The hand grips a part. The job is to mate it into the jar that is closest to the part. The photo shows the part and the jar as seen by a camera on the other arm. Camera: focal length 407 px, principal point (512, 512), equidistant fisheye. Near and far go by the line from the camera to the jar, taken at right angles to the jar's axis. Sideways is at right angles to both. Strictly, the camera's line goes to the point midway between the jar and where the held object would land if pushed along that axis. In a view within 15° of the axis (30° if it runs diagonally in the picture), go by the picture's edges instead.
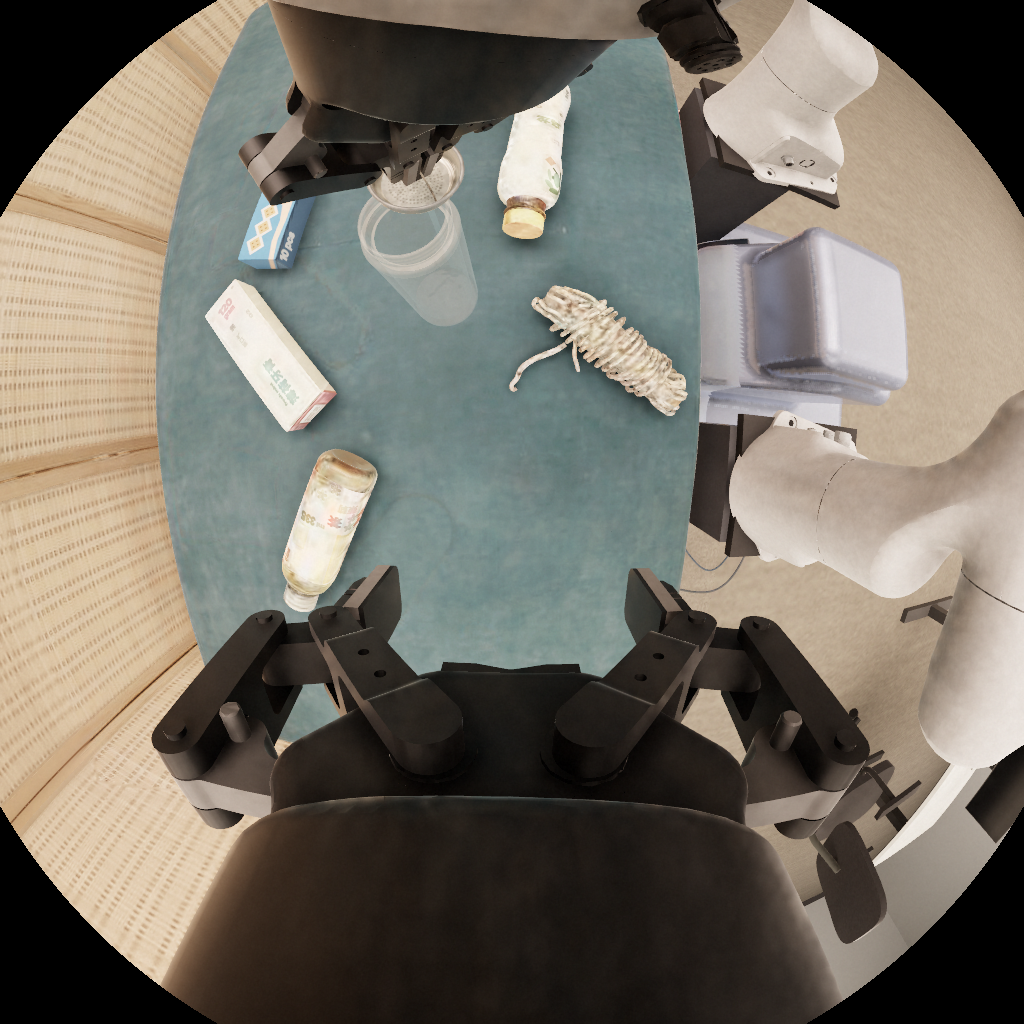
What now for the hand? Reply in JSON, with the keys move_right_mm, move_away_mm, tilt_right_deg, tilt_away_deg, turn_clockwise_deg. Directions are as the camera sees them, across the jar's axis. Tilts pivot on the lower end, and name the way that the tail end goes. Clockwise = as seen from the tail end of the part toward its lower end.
{"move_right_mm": -15.7, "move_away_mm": -2.6, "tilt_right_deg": -8, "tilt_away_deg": 8, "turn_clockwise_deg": 0}
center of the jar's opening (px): (402, 216)
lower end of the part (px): (415, 181)
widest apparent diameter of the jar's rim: 88 px
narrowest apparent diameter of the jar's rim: 68 px
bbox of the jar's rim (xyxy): [360, 183, 445, 253]
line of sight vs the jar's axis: 31°
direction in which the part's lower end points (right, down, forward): [-0.19, -0.31, 0.93]
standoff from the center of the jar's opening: 27 mm
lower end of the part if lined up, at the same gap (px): (390, 196)
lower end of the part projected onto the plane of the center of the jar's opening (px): (424, 203)
